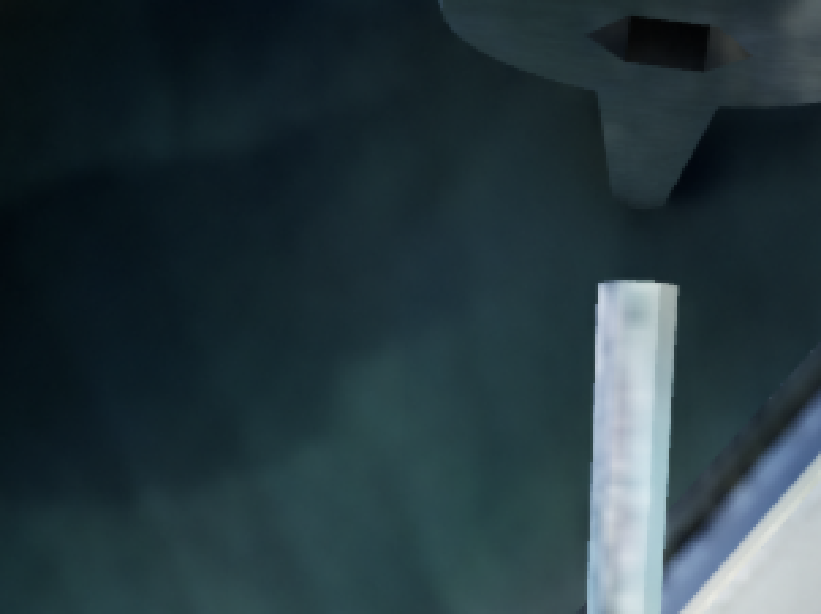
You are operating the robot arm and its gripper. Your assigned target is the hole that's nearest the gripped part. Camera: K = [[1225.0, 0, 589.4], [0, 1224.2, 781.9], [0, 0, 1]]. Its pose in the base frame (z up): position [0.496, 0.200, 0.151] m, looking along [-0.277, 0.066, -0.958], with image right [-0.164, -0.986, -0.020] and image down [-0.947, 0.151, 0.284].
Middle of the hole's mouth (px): (669, 45)
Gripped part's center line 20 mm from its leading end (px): (625, 568)
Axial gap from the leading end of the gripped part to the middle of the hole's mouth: 14.9 mm
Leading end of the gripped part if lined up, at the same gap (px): (641, 283)
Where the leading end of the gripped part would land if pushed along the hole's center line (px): (665, 46)

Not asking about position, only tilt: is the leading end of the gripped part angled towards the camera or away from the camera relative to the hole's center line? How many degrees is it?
Towards, 2°

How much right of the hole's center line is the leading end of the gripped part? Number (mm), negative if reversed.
-0.2

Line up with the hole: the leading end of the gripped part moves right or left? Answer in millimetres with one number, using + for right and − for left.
0.2

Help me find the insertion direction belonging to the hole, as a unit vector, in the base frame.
[0.96, -0.27, 0.00]

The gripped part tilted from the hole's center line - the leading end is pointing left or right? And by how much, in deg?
Left, 4°

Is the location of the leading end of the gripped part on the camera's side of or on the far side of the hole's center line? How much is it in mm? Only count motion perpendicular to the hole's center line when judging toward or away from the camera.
Far side, 0.4 mm

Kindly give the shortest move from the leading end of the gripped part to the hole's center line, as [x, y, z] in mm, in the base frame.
[-0.1, -0.2, 0.4]
